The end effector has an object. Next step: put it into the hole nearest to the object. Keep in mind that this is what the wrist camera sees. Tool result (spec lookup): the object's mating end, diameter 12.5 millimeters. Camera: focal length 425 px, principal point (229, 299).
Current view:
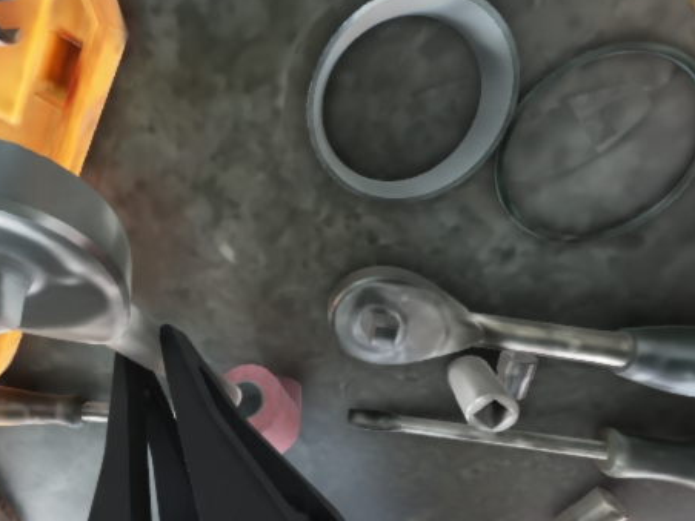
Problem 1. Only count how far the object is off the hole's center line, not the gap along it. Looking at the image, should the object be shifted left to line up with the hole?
No

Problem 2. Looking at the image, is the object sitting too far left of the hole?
Yes

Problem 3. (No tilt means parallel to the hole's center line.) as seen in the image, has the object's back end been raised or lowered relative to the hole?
it's been lowered.

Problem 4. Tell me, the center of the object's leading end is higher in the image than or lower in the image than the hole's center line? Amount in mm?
lower, 3.4 mm

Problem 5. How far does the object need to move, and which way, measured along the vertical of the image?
3.4 mm toward the top

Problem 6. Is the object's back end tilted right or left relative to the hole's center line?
right

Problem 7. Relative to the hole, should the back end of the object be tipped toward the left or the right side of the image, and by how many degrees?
Toward the left side, 2 degrees

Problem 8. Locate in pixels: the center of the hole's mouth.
(244, 399)

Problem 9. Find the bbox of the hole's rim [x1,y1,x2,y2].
[227, 382, 262, 418]

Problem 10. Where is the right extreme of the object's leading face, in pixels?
(242, 395)

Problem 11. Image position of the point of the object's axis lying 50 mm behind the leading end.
(184, 367)

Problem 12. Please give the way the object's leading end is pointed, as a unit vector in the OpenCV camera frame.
[0.33, 0.41, 0.85]

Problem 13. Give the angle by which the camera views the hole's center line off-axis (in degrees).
27°

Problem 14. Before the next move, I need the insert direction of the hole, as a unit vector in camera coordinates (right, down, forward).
[0.36, 0.51, 0.78]

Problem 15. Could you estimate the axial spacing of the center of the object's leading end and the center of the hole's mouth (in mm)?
14.4 mm

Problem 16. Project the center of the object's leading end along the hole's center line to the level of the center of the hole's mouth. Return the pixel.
(240, 407)

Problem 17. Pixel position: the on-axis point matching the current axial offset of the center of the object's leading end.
(234, 389)
